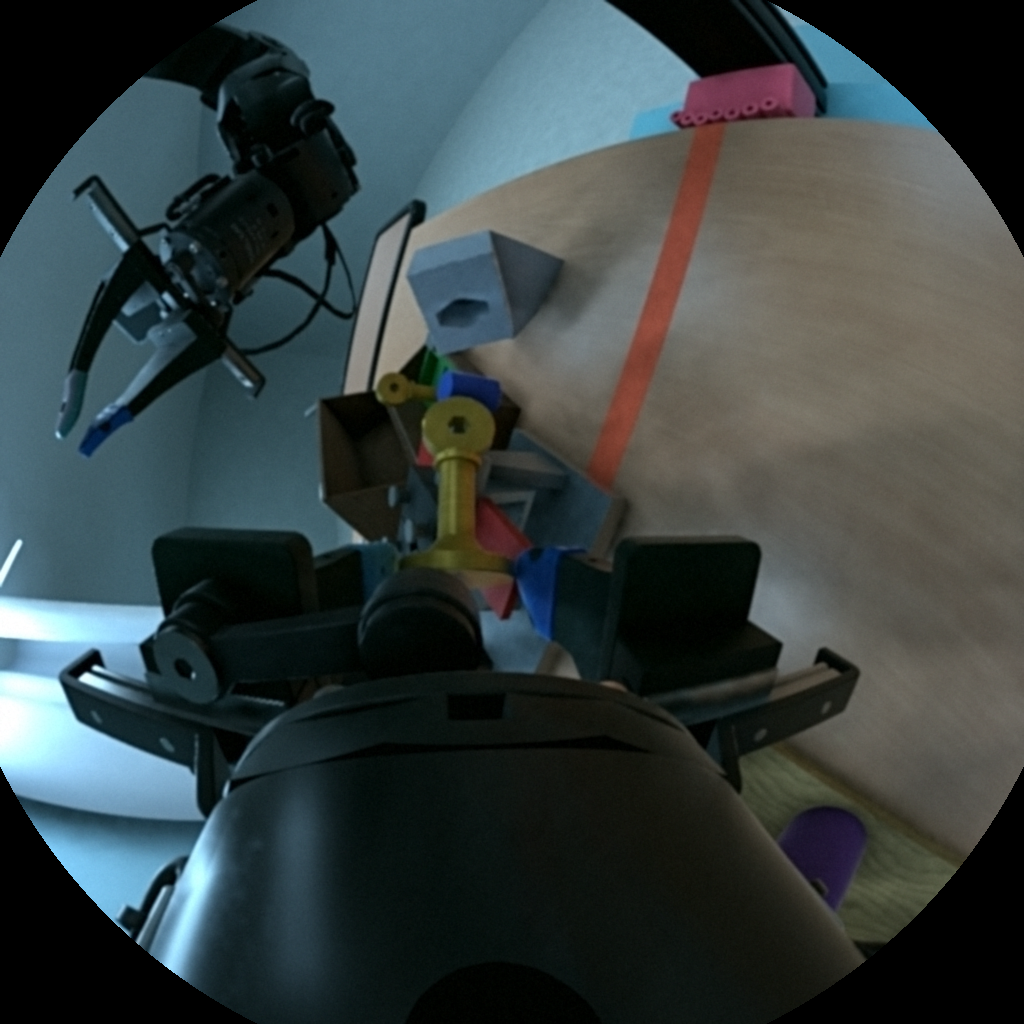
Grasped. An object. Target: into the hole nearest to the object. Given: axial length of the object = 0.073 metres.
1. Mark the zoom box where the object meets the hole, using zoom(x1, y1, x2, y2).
zoom(220, 230, 650, 660)
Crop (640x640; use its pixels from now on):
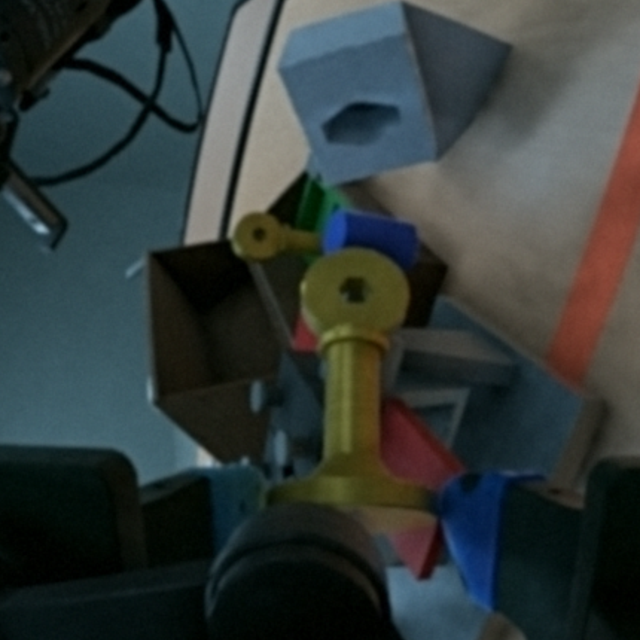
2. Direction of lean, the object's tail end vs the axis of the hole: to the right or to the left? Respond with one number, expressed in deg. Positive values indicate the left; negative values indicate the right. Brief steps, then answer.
Leading end at (356, 255)
50 mm back along its center line: (351, 426)
If it were straight, that would be at (354, 404)
The difference has a component of 3.2 px to the left
At about 4.31 px/mm, that's 3.2 / 4.31 = 0.7 mm
Its tail end leans asin(0.7 / 50) = 1° that way, so its leading end points to the right
Answer: +1
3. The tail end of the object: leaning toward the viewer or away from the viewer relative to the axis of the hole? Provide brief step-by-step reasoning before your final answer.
If it were straight, the object would be seen about 41° from end-on
It's seen about 54° from end-on
Its tail end leans 54 - 41 = 13° away from the viewer, so its leading end points toward the viewer
Answer: Away
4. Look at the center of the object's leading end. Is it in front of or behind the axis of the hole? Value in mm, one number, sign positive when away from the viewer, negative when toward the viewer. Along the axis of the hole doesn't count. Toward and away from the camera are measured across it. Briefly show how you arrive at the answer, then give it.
Leading end at (356, 255), hole at (361, 124)
Gap along the axis ≈ 76.1 mm
Pushed straight in, it lands at (360, 124)
Its miss has a component of 0.0 px toward the viewer
Scale that way ≈ 2.28 px/mm
Offset = 0.0 / 2.28 = 0.0 mm
Answer: 0.0
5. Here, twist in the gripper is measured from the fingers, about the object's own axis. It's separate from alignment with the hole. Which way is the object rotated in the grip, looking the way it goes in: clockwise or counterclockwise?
clockwise
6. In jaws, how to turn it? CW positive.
-3°
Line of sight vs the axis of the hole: 28 degrees
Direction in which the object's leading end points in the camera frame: [-0.04, -0.94, 0.33]
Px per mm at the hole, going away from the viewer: 2.3
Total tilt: 13 degrees
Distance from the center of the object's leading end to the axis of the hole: 0.5 mm
